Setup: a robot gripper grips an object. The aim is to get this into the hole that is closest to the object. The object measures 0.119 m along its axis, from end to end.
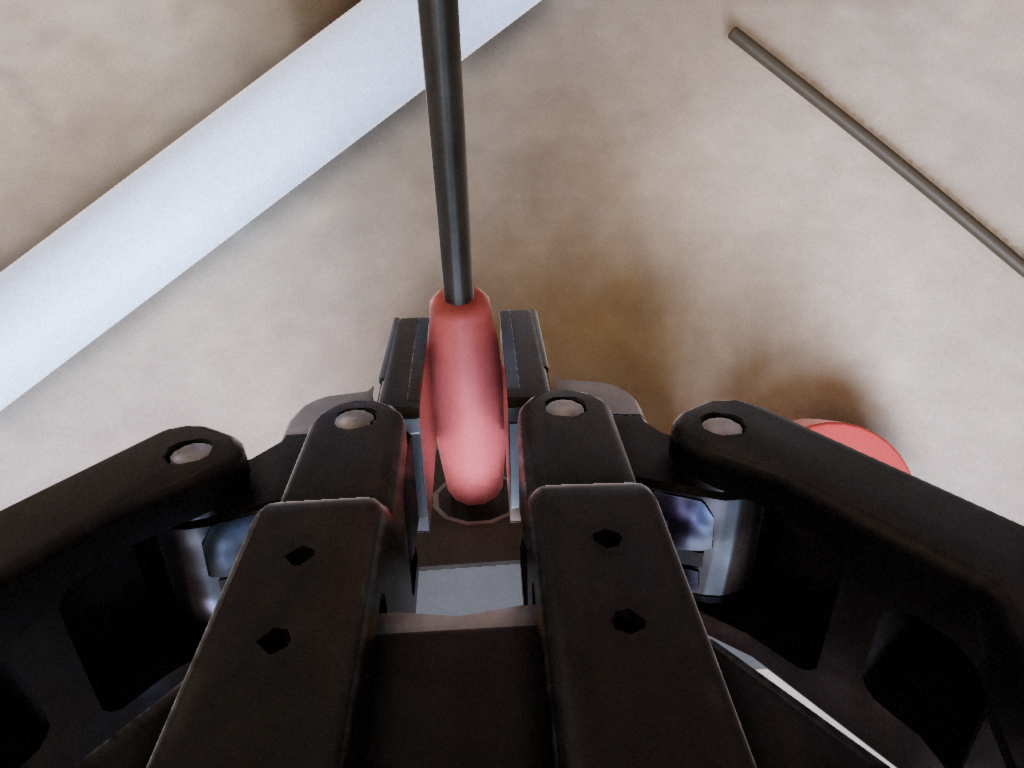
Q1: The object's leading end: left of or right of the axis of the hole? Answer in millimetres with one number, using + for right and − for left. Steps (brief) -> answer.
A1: Leading end at (475, 487), hole at (477, 496)
Gap along the axis ≈ 2.8 mm
Pushed straight in, it lands at (476, 498)
Its miss has a component of 1.7 px left
Scale that way ≈ 4.64 px/mm
Offset = 1.7 / 4.64 = 0.4 mm
So: -0.4
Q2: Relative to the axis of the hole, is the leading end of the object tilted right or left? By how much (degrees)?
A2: right, 1°
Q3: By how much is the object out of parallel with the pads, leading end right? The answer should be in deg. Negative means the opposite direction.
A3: 1
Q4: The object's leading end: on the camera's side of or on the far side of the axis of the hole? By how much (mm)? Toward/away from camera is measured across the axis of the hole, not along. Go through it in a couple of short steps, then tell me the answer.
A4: Leading end at (475, 487), hole at (477, 496)
Gap along the axis ≈ 2.8 mm
Pushed straight in, it lands at (476, 498)
Its miss has a component of 1.7 px towards the camera
Scale that way ≈ 2.63 px/mm
Offset = 1.7 / 2.63 = 0.6 mm
So: camera's side, 0.6 mm
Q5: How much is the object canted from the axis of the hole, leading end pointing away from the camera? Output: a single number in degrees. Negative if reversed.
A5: 20
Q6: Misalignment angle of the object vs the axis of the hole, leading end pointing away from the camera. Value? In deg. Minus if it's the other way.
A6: 20
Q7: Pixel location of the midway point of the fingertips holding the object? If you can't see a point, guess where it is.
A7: (467, 363)
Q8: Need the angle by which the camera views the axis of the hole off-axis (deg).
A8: 56°
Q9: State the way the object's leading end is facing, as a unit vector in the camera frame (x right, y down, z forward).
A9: [0.01, 0.72, 0.70]
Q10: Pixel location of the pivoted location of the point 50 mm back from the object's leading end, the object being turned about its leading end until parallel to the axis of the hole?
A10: (462, 257)
